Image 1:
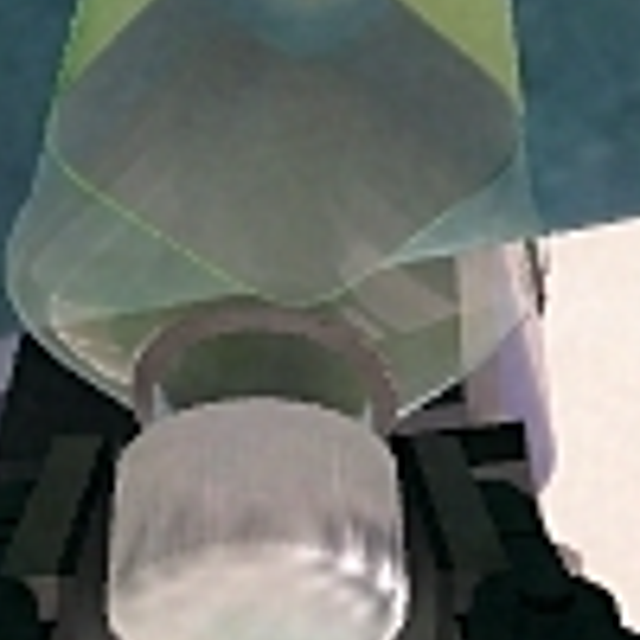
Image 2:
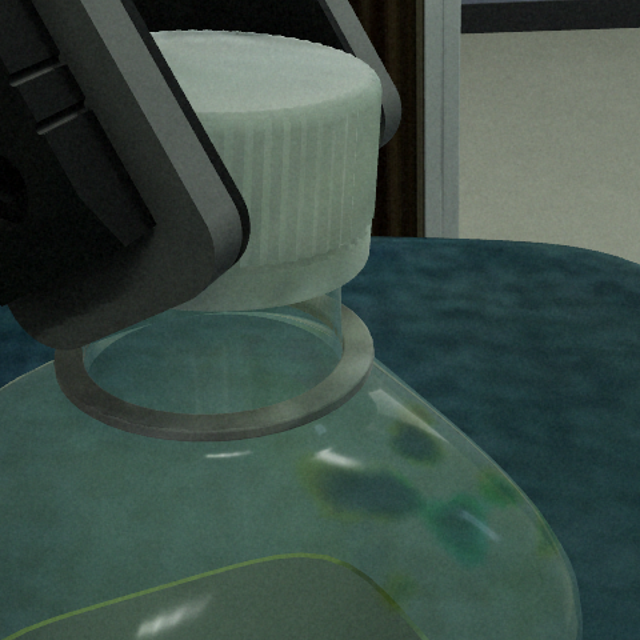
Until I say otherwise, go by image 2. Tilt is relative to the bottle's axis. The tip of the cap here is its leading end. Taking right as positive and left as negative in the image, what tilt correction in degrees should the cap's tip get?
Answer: 5°
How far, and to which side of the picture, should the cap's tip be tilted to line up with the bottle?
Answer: 5° to the right
